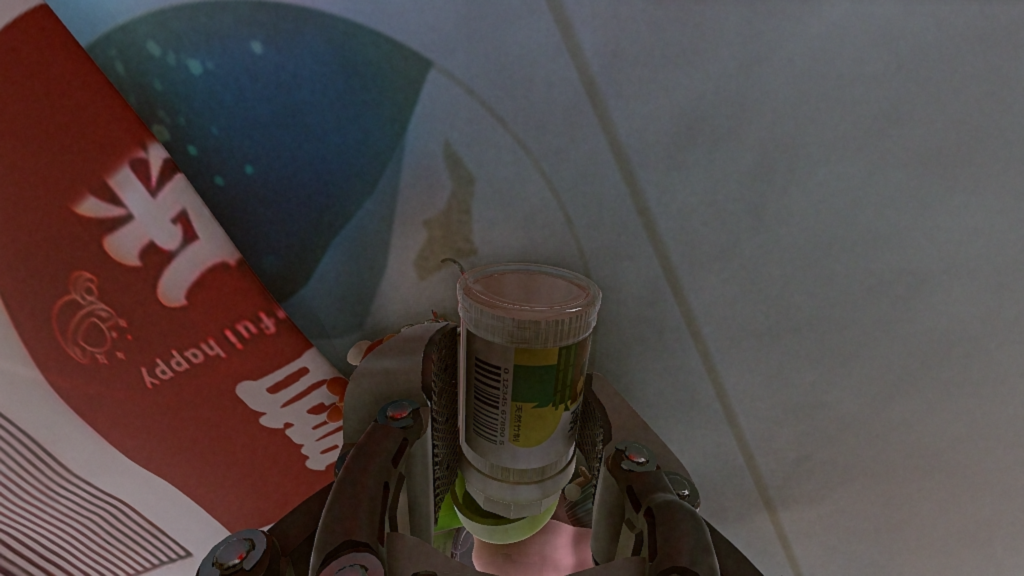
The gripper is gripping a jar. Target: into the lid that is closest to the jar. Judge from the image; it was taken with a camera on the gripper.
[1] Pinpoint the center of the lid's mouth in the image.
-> (503, 472)
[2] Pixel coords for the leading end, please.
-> (514, 470)
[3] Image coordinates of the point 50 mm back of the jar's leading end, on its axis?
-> (523, 353)
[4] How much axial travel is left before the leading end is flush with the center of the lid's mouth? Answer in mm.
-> 6.6 mm
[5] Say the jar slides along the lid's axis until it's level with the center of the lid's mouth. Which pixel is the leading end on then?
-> (517, 483)
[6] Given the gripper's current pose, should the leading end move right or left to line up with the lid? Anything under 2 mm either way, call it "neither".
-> left
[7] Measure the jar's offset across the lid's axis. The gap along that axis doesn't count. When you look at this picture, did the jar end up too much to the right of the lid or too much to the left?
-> right
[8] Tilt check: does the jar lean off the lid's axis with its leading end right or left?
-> left
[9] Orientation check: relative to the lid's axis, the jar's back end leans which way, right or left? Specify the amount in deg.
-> right, 13°
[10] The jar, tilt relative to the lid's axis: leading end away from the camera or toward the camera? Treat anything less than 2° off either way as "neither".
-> away
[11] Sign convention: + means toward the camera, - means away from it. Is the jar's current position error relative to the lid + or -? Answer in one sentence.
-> The error is +.
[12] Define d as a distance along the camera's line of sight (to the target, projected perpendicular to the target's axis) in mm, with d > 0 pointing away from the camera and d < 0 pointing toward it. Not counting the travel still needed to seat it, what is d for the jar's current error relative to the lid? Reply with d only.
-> -7.1
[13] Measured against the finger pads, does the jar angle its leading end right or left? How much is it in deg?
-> left, 1°
